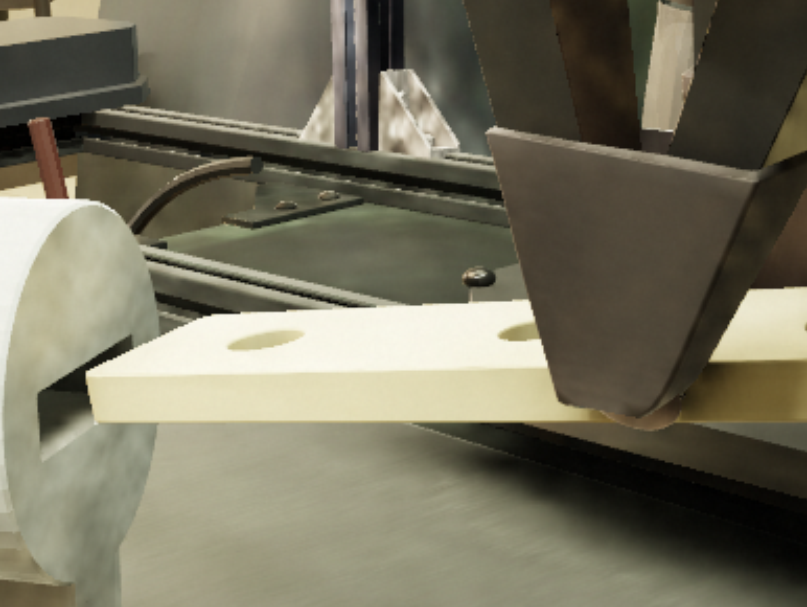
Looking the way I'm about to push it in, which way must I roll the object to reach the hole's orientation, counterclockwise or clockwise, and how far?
Clockwise, 2°.
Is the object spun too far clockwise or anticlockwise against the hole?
anticlockwise
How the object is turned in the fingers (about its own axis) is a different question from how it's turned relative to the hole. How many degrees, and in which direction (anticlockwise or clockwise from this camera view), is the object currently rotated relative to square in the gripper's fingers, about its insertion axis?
3°, anticlockwise
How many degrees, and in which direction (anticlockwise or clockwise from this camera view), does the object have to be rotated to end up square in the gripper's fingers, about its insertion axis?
3°, clockwise
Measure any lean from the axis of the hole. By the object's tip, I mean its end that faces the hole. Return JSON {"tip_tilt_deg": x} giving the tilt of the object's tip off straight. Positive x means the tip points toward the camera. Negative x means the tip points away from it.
{"tip_tilt_deg": -15}
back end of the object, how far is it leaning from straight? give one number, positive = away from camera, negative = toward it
-15°
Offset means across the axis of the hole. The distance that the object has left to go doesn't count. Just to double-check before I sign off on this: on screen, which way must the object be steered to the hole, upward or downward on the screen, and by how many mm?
Downward, 4.0 mm
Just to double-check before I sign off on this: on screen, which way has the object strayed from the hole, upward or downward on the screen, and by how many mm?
Upward, 4.0 mm
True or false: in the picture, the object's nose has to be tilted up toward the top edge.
True
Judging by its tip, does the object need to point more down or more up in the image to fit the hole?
up
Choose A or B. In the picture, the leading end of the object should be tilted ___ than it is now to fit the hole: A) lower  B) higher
B
